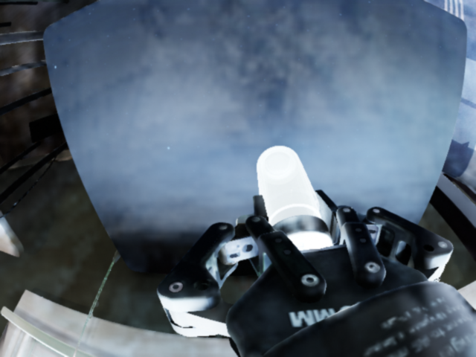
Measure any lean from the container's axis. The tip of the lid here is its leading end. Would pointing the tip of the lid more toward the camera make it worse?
Yes
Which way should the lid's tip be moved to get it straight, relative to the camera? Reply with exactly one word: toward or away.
away
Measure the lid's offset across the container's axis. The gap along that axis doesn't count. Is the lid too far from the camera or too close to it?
Too far from the camera, by 6 mm.
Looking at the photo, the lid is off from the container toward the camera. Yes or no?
No
